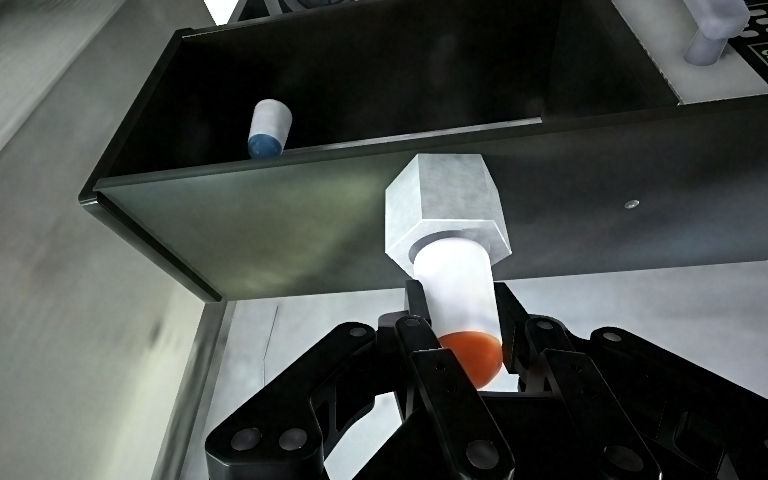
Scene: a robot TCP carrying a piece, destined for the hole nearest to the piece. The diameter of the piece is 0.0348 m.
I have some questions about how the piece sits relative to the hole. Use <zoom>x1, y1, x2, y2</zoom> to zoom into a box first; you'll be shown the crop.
<zoom>290, 210, 540, 460</zoom>
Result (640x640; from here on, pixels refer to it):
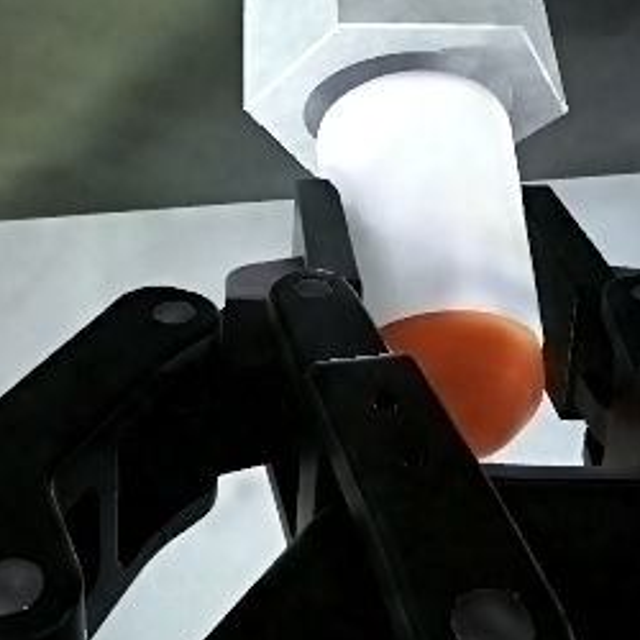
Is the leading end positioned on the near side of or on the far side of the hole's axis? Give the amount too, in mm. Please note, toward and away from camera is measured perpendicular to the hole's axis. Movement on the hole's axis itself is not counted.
near side, 5.0 mm
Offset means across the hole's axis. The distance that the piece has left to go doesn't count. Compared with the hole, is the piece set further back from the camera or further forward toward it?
Further forward
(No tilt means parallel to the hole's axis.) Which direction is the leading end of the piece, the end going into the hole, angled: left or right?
left
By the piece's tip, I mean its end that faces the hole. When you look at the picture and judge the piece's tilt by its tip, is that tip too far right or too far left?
The tip is too far left.
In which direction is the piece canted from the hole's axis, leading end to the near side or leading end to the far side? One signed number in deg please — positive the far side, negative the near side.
+8
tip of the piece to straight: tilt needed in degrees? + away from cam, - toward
-8°
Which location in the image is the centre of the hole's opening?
x=406, y=112
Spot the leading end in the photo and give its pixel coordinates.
x=410, y=126
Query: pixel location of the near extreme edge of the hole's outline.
x=399, y=52
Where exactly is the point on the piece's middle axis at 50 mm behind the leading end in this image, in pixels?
x=448, y=384
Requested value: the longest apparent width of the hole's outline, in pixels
210 px
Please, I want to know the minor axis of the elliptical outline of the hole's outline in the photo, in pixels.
109 px
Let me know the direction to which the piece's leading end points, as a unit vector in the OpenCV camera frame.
[0.00, -0.74, 0.68]
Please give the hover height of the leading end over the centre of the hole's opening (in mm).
6.3 mm
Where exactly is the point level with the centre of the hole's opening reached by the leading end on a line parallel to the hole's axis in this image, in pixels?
x=407, y=97
